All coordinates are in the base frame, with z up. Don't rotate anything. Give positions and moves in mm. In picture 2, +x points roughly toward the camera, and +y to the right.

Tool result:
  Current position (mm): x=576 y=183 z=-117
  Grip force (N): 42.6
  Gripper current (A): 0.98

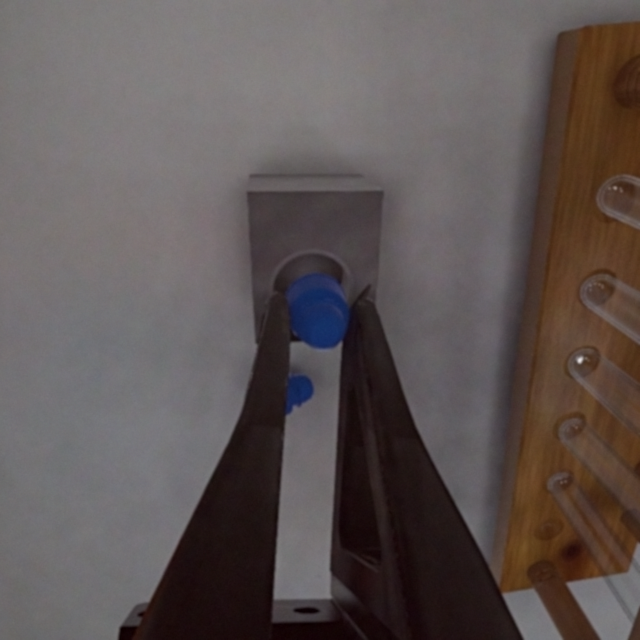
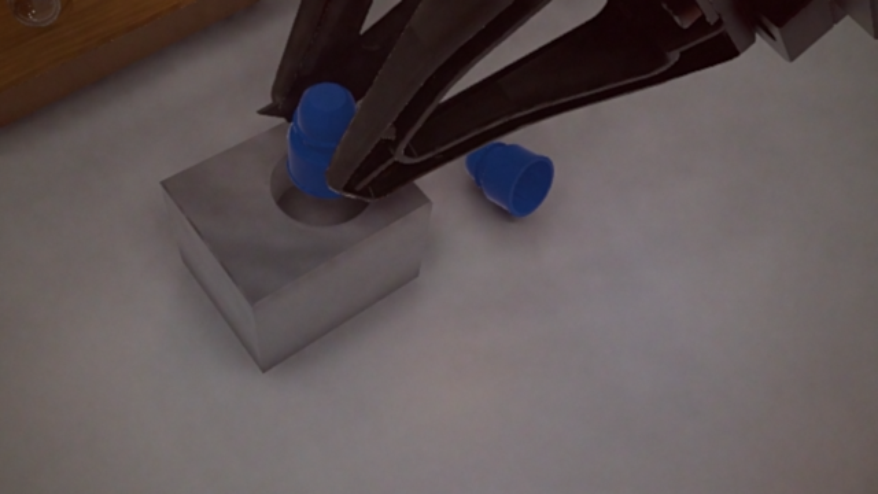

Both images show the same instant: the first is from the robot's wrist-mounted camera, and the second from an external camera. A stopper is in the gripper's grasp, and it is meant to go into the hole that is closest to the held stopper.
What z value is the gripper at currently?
-117
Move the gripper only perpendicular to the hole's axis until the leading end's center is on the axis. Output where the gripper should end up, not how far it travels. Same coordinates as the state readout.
x=577 y=182 z=-117
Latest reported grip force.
42.6 N
